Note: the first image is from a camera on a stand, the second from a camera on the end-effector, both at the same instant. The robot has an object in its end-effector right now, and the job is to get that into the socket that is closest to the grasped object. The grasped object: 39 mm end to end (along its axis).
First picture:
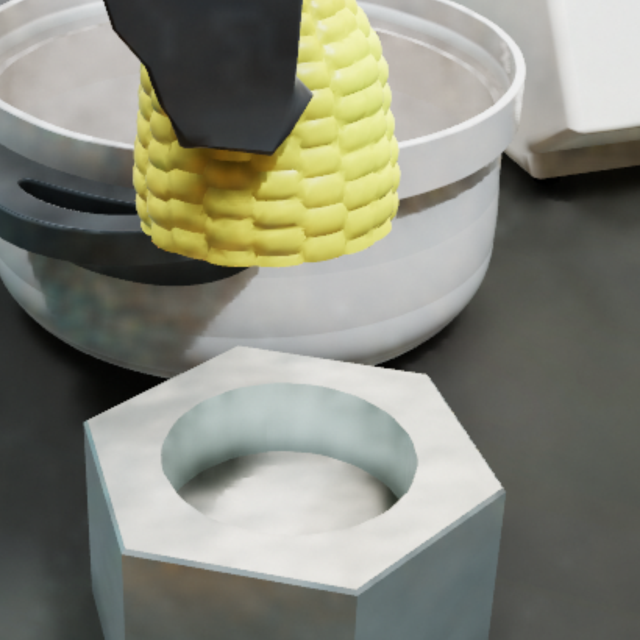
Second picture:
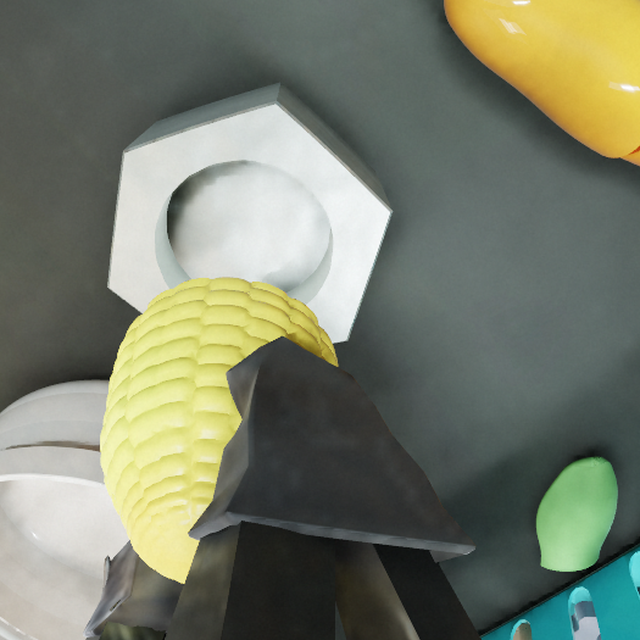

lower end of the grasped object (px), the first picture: [269, 217]
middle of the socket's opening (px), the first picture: [290, 453]
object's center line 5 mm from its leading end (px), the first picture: [269, 183]
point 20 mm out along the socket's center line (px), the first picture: [293, 337]
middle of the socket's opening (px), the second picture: [242, 248]
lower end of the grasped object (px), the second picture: [227, 369]
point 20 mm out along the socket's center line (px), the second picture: [233, 289]
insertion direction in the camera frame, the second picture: [0.11, -0.64, 0.76]
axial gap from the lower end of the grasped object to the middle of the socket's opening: 36.0 mm
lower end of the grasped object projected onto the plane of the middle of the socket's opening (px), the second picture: [245, 278]
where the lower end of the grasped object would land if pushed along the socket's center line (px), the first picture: [265, 429]
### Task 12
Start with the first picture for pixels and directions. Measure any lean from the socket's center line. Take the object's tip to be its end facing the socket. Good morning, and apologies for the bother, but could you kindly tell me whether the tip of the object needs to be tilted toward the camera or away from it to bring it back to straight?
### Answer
Away
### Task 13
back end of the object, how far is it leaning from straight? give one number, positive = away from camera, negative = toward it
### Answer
+5°
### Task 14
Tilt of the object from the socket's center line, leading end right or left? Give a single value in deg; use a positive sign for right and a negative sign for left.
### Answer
3
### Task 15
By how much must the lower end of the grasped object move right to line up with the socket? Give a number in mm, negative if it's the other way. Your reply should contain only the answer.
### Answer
3.8
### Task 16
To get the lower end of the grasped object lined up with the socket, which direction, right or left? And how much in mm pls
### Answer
3.8 mm right
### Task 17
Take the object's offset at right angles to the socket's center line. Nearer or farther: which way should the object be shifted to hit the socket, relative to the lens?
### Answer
Nearer
